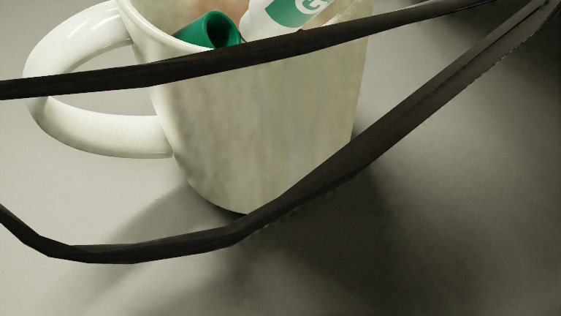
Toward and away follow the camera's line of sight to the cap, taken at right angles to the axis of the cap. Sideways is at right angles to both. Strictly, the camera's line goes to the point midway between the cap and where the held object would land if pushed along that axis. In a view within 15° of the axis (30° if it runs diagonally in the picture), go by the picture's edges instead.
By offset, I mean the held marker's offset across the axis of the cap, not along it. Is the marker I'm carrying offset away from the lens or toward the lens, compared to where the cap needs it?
It's offset away from the lens.
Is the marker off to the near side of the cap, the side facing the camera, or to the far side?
far
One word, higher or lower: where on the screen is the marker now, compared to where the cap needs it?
lower
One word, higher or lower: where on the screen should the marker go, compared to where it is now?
higher
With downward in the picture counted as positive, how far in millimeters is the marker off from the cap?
+5 mm
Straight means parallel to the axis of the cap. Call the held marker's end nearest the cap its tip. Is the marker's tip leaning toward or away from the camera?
It's leaning away from the camera.
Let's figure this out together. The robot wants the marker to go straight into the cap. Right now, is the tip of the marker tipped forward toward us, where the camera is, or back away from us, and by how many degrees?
Back away from us, 17 degrees.
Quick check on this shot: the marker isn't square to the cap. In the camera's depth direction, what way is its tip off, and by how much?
Away from the camera, 17°
